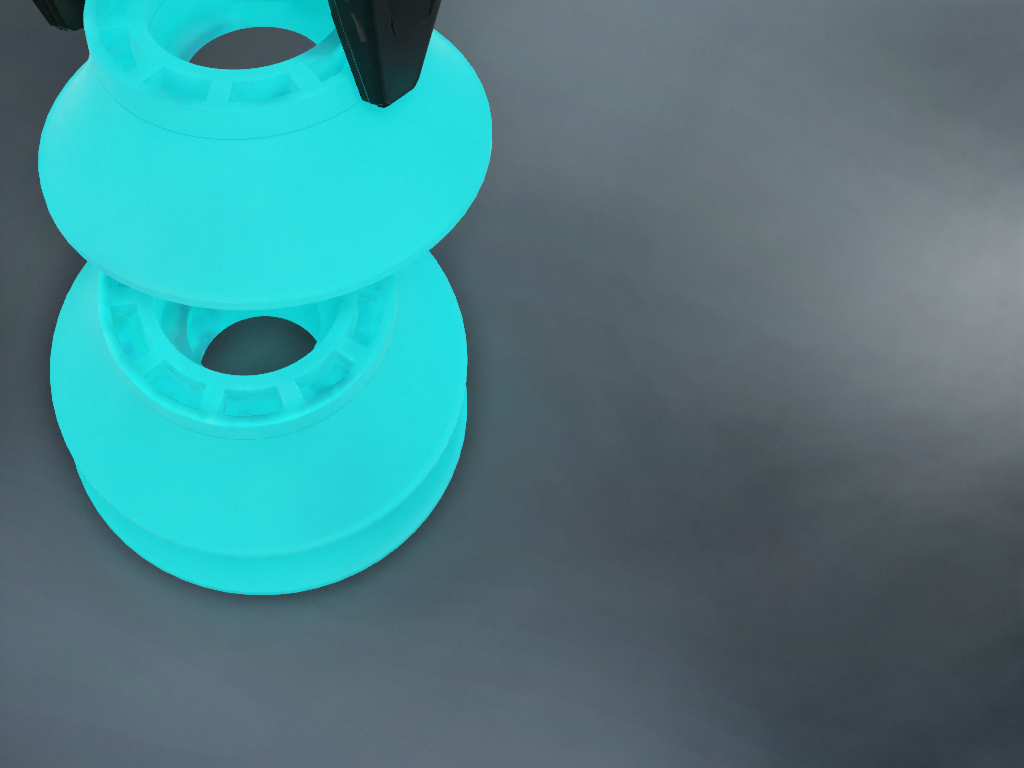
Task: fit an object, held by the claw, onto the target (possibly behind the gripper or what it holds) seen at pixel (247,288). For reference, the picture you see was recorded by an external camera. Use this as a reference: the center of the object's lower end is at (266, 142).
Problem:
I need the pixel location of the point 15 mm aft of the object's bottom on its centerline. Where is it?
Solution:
(254, 60)

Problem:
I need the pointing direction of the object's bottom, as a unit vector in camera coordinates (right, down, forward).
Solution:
[0.03, 0.64, 0.77]

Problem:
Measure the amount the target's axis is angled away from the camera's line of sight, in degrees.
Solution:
26

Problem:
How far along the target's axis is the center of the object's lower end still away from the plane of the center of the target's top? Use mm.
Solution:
11.9 mm

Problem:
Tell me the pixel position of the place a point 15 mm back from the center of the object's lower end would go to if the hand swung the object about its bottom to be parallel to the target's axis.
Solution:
(258, 86)

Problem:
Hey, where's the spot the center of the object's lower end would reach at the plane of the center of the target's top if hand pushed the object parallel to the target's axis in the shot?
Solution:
(272, 182)

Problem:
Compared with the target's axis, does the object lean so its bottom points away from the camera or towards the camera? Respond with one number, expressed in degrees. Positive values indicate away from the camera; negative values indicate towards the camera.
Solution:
-17

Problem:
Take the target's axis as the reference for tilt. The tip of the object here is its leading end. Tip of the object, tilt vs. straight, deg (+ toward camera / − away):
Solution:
17°

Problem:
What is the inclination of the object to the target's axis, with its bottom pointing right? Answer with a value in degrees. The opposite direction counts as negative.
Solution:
0

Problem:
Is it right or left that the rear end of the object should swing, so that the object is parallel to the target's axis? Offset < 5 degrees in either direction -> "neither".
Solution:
neither

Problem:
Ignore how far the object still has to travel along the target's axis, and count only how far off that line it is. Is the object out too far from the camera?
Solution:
Yes

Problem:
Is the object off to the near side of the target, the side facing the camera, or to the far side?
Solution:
far
